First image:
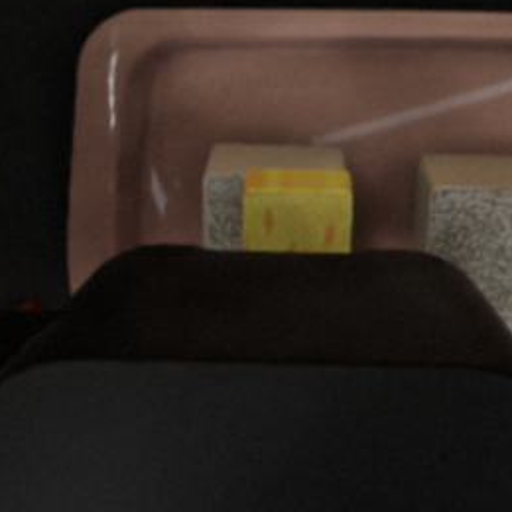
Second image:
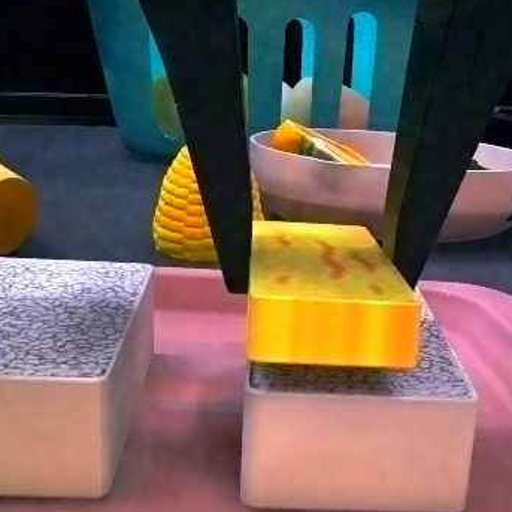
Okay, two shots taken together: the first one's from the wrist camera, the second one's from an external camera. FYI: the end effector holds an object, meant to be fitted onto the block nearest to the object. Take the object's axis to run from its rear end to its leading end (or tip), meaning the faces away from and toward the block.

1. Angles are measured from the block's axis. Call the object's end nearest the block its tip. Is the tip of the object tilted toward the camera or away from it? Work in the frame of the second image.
toward
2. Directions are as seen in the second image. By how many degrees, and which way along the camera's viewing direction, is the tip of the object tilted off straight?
4° toward the camera
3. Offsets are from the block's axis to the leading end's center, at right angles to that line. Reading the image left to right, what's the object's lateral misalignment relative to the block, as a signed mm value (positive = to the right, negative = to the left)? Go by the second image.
-6 mm
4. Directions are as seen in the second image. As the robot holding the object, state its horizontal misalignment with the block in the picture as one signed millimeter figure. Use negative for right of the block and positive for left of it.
+6 mm
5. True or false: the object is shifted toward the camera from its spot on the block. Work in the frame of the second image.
True
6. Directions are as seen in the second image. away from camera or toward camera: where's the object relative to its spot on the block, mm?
toward camera, 3 mm
